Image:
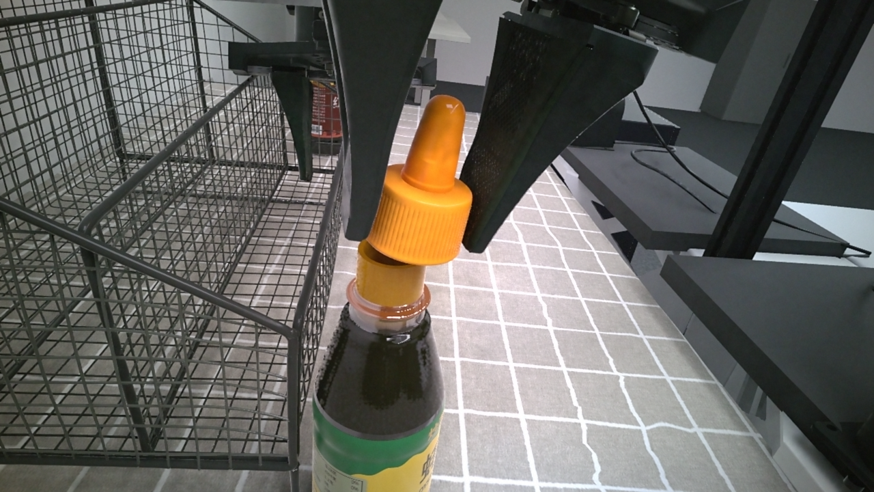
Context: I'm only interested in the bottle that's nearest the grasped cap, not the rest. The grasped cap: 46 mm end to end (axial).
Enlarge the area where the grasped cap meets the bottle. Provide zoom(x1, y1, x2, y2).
zoom(200, 30, 550, 380)
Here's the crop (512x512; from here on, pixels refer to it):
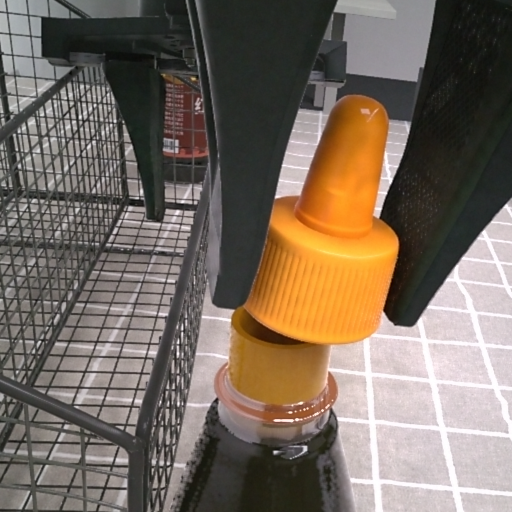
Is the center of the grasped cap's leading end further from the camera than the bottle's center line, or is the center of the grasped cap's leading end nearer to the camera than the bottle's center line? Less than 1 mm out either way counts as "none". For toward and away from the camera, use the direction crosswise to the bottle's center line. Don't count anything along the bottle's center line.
nearer
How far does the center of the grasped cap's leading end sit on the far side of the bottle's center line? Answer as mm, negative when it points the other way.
-13.2
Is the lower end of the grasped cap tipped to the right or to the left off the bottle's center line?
left
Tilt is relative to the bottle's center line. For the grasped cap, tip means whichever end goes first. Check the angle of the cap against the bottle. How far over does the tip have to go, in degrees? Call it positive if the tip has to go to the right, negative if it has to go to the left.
+7.0°
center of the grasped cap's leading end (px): (310, 305)
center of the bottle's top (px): (282, 321)
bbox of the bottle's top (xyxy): [230, 297, 333, 349]
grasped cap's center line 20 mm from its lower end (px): (331, 222)
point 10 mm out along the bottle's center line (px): (286, 285)
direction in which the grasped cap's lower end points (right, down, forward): [-0.25, 0.84, 0.48]
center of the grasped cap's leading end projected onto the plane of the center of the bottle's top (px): (304, 353)
